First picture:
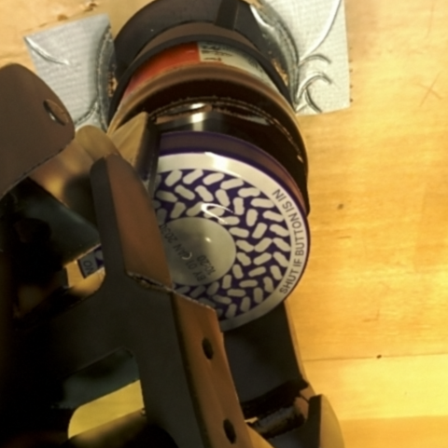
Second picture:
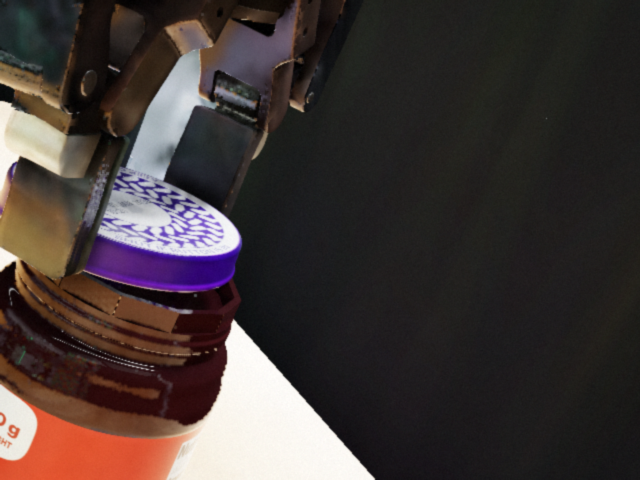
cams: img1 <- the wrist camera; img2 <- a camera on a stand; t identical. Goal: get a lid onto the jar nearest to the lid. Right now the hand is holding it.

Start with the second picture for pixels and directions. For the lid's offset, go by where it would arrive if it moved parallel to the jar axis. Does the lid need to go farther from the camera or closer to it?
Closer to the camera, by 1 mm.
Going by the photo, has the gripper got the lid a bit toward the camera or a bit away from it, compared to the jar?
A bit away from the camera, 1 mm.
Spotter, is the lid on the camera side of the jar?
No
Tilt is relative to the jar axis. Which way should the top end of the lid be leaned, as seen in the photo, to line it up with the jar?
Right
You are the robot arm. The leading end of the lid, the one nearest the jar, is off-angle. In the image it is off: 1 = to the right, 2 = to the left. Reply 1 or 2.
1
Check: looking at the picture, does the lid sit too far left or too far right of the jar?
Too far left
